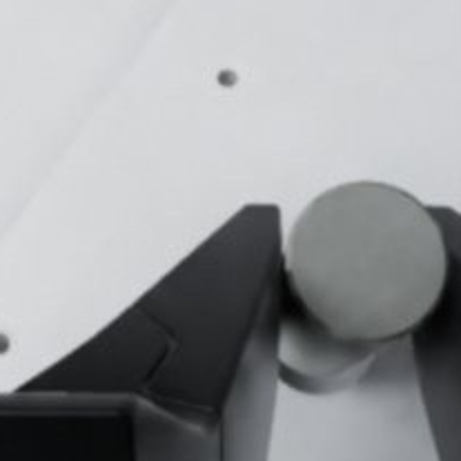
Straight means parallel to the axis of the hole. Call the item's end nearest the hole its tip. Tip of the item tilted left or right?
Left

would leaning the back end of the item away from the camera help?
yes
